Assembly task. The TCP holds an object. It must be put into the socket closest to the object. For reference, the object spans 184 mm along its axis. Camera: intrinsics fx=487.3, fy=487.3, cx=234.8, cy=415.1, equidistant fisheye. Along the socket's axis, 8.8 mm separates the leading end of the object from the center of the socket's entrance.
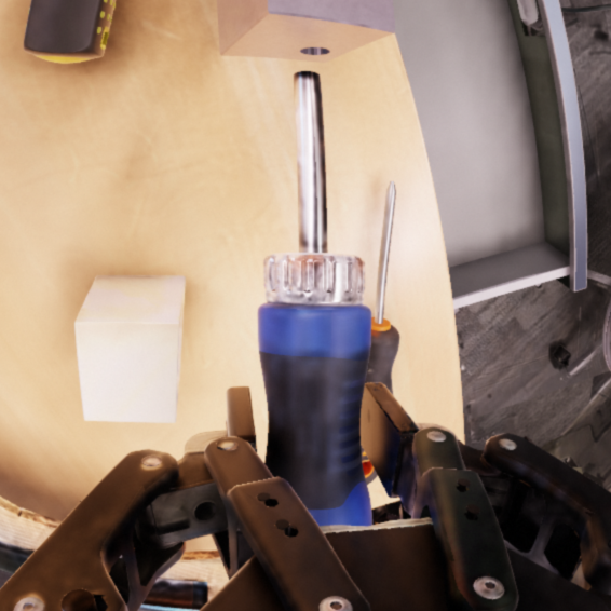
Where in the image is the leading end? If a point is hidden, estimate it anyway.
[306, 75]

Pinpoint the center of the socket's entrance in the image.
[315, 51]

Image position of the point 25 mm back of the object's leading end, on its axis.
[310, 150]

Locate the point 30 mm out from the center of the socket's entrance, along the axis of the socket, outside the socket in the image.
[319, 142]

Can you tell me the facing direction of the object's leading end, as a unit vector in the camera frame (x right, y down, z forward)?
[-0.02, -0.96, -0.27]

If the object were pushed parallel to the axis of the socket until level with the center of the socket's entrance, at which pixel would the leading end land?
[305, 49]

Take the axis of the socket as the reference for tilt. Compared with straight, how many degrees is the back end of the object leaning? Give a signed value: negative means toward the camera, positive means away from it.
-10.5°

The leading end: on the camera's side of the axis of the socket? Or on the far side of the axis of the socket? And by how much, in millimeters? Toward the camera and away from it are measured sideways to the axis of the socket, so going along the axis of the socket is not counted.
2.2 mm to the camera's side

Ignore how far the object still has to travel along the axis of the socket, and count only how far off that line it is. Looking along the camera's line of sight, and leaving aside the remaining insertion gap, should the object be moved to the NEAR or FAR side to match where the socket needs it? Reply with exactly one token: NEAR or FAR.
FAR
